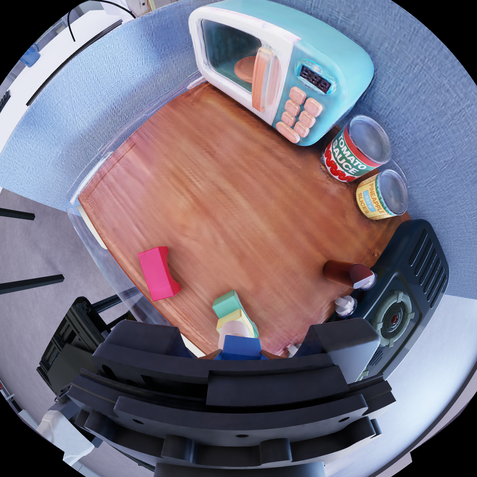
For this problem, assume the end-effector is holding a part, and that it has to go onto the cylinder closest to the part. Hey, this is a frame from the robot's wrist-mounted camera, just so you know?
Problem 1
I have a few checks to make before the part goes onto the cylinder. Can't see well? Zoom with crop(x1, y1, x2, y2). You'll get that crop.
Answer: crop(180, 300, 280, 400)
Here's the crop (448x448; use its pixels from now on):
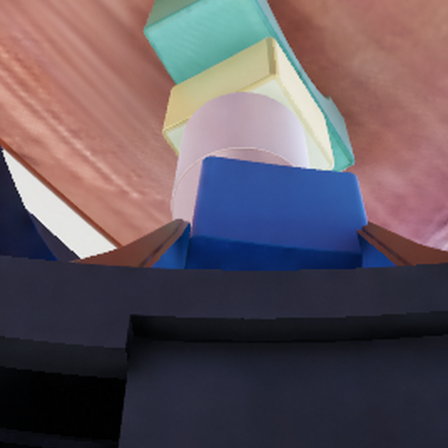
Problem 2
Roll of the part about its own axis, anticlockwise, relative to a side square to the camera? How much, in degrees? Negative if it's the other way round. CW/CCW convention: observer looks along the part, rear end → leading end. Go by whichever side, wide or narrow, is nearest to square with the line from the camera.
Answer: -10.1
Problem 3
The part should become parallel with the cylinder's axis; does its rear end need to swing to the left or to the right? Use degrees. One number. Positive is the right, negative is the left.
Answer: 0.6
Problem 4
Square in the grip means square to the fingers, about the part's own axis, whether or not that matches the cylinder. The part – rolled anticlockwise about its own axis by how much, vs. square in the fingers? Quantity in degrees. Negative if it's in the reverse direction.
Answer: -8.6
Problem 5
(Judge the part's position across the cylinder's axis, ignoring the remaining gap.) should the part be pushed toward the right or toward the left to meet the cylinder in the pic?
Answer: toward the left
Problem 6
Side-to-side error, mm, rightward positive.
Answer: 5.0 mm
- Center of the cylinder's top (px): (243,209)
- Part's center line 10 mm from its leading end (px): (270,255)
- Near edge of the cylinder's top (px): (241,147)
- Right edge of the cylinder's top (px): (315,207)
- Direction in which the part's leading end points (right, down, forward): [-0.01, 0.02, 1.00]
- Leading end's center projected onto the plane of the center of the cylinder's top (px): (268,207)
